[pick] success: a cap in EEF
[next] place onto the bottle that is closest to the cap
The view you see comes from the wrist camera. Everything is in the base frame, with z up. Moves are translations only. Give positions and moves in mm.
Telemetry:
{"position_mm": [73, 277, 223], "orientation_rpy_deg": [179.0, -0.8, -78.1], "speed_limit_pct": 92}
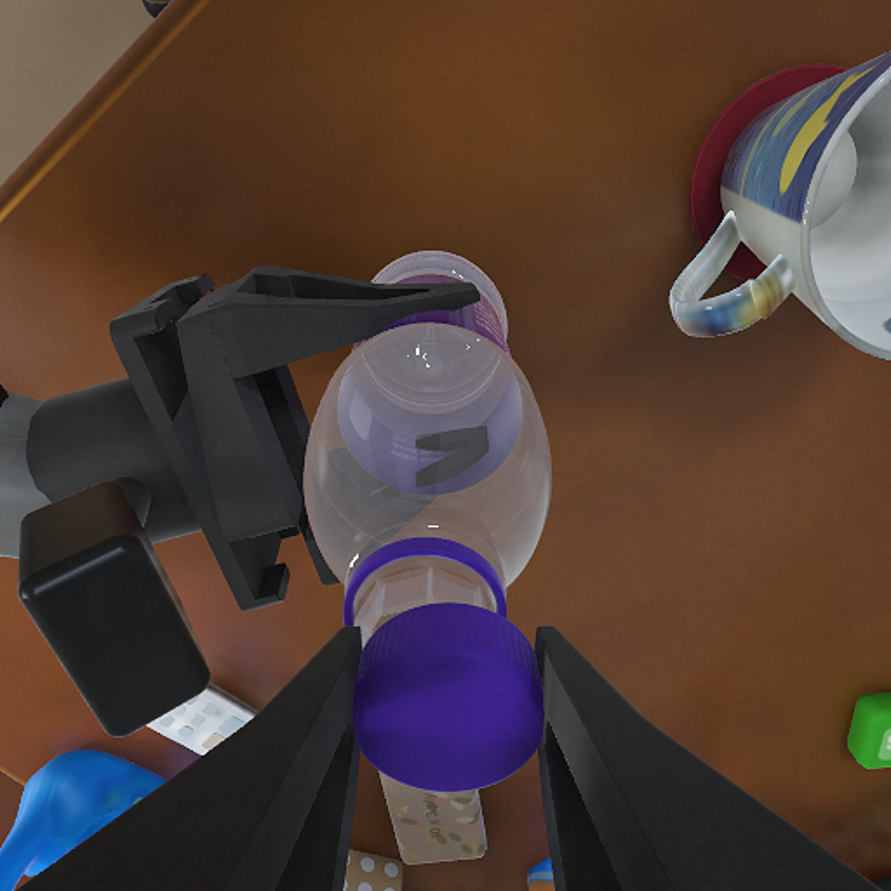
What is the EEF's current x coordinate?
73
